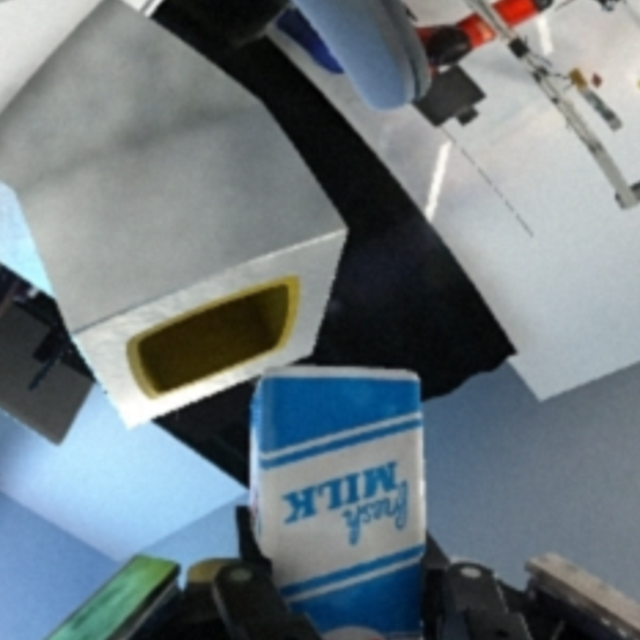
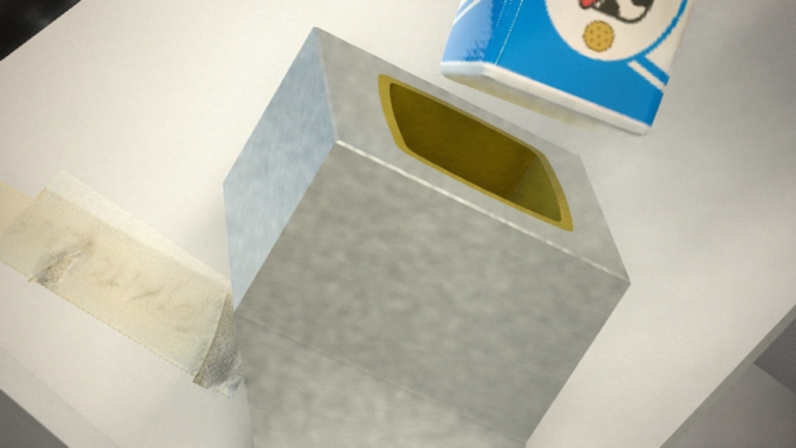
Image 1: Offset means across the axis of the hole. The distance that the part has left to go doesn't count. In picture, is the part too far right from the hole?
Yes
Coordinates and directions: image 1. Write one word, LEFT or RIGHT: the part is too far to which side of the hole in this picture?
RIGHT
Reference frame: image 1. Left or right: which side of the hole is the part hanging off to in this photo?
right
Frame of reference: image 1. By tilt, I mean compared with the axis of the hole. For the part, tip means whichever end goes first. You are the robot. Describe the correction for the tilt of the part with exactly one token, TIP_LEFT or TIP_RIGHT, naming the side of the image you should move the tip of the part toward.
TIP_LEFT
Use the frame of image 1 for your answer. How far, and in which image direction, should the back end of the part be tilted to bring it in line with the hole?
24° to the right
